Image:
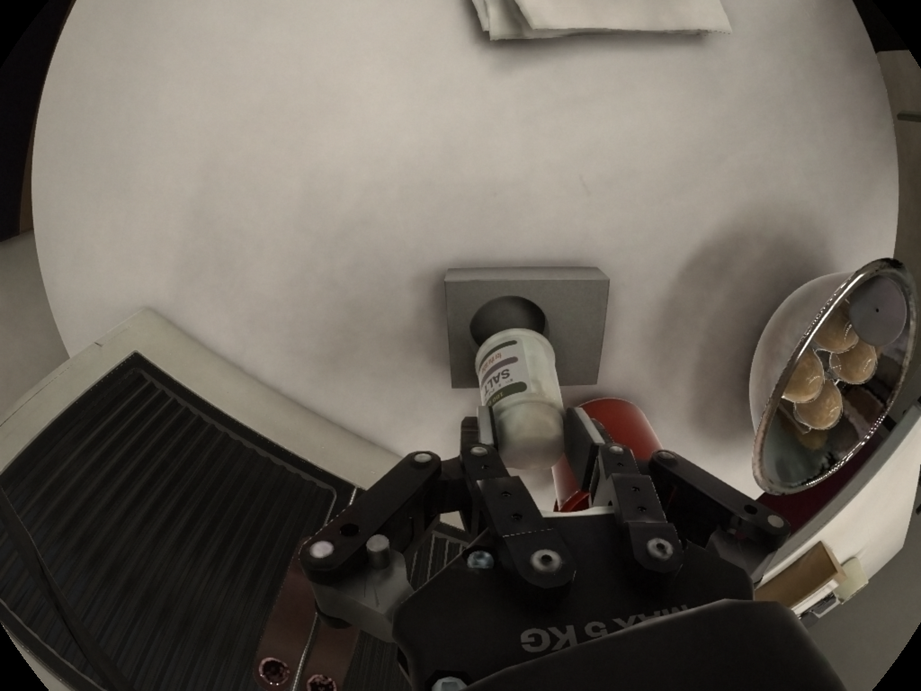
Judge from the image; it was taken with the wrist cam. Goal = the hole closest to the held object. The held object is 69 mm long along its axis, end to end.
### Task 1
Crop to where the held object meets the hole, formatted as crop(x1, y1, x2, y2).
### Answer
crop(370, 210, 630, 470)
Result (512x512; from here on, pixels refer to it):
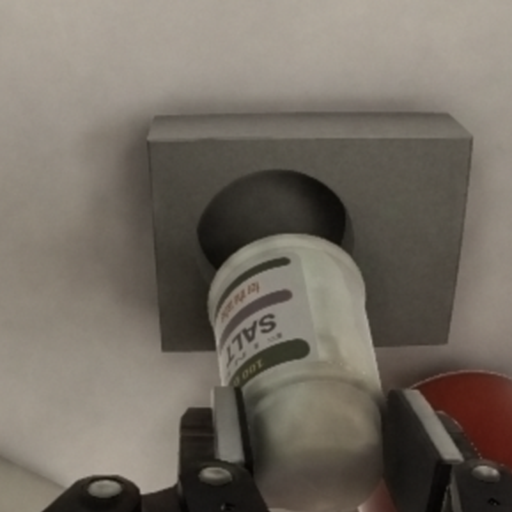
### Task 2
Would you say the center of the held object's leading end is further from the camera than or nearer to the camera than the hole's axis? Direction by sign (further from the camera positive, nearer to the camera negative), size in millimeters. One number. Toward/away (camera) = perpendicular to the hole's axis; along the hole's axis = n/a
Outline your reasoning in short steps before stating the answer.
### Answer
Leading end at [286, 298], hole at [275, 245]
Gap along the axis ≈ 6.0 mm
Pushed straight in, it lands at [284, 288]
Its miss has a component of 43.8 px further from the camera
Scale that way ≈ 3.1 px/mm
Offset = 43.8 / 3.1 = 14.1 mm
=> 14.1
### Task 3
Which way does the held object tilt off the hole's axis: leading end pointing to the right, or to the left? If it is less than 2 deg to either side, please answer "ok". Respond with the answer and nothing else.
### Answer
ok
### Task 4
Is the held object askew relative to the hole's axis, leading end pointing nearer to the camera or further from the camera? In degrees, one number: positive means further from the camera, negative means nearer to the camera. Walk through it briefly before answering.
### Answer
Leading end at [286, 298]
50 mm back along its center line: [311, 428]
If it were straight, that would be at [303, 406]
The difference has a component of 24.7 px further from the camera
At about 3.36 px/mm, that's 24.7 / 3.36 = 7.4 mm
Its rear end leans asin(7.4 / 50) = 9° that way, so its leading end points nearer to the camera
=> -9
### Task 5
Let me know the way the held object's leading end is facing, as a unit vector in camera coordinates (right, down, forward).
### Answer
[-0.01, -0.57, 0.82]
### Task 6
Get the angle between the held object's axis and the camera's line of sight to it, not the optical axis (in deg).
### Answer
38 deg
